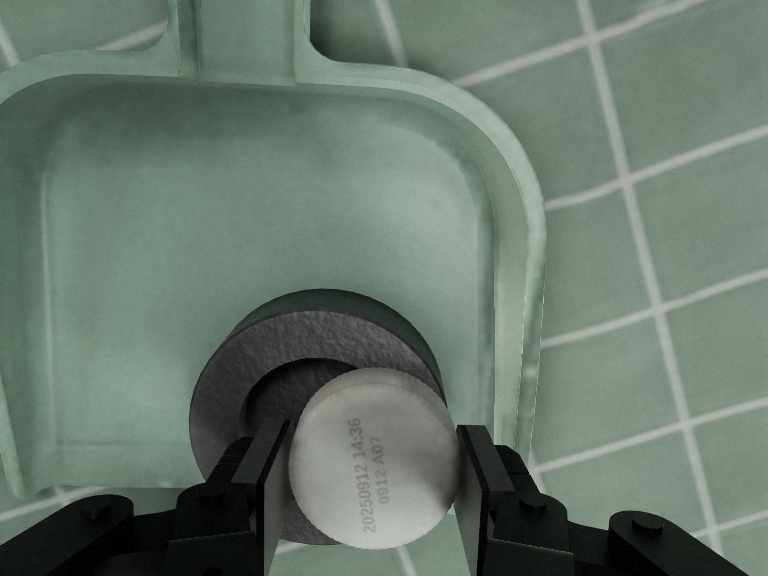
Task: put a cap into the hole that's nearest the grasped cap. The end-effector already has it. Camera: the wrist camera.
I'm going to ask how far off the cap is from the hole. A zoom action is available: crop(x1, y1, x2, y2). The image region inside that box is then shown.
crop(180, 166, 590, 576)
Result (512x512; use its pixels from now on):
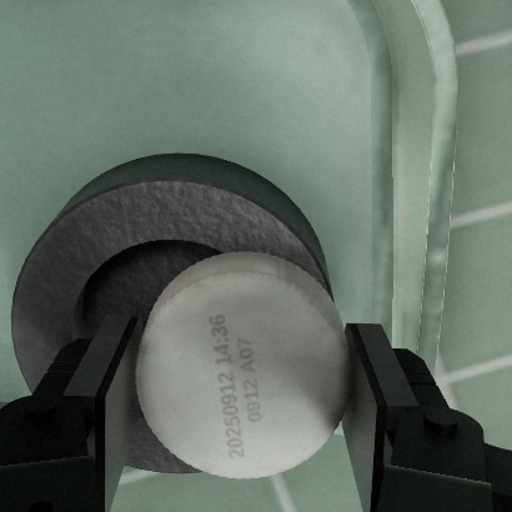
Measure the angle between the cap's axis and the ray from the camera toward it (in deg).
23°
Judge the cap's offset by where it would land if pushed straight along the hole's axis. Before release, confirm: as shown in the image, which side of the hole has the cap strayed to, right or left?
Right
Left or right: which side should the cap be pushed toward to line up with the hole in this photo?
left
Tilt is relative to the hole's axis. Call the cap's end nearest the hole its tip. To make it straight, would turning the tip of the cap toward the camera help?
Yes
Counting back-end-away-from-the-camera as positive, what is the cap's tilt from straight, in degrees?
-6 degrees
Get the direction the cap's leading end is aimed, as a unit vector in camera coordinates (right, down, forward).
[0.01, -0.15, 0.99]
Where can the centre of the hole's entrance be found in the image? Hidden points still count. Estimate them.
[173, 334]
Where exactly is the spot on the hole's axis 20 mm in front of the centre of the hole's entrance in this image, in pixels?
[160, 387]
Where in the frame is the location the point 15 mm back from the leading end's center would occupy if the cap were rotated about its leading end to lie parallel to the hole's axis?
[242, 388]
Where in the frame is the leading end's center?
[244, 347]
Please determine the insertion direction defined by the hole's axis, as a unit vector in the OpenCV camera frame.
[0.01, -0.25, 0.97]
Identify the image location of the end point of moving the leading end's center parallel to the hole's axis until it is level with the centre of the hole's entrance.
[245, 340]
